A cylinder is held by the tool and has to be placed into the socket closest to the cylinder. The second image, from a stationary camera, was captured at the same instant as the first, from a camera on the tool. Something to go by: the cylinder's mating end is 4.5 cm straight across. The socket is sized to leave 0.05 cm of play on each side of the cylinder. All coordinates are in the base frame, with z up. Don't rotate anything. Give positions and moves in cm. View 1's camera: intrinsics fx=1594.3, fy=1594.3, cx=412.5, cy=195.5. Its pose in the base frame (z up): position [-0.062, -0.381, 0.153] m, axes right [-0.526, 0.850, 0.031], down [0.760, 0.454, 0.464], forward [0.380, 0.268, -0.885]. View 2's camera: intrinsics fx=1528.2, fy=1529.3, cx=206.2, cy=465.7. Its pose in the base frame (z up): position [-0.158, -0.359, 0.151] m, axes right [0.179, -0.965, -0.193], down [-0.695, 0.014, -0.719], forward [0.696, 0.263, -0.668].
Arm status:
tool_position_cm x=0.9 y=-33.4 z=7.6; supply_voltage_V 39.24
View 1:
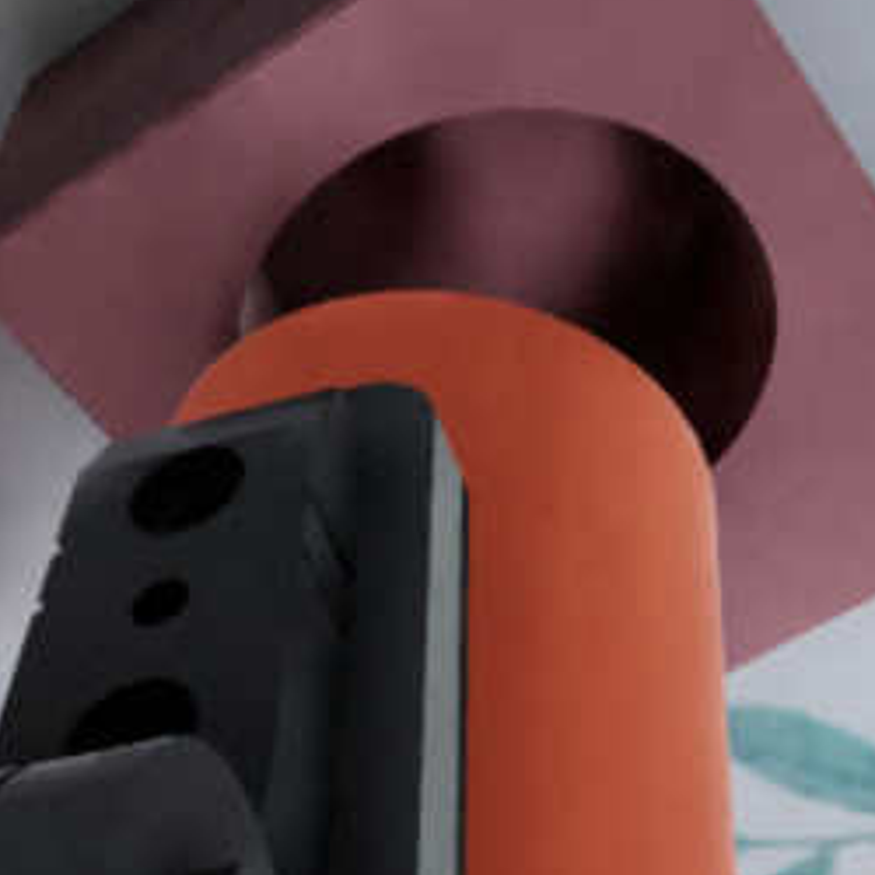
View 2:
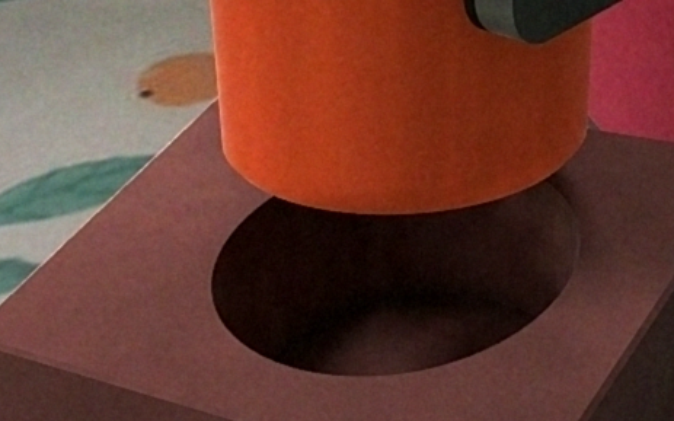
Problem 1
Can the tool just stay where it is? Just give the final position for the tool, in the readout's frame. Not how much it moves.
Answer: x=0.9 y=-33.4 z=7.6

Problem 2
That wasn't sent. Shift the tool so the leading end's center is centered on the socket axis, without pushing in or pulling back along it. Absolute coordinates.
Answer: x=-0.1 y=-33.2 z=7.6
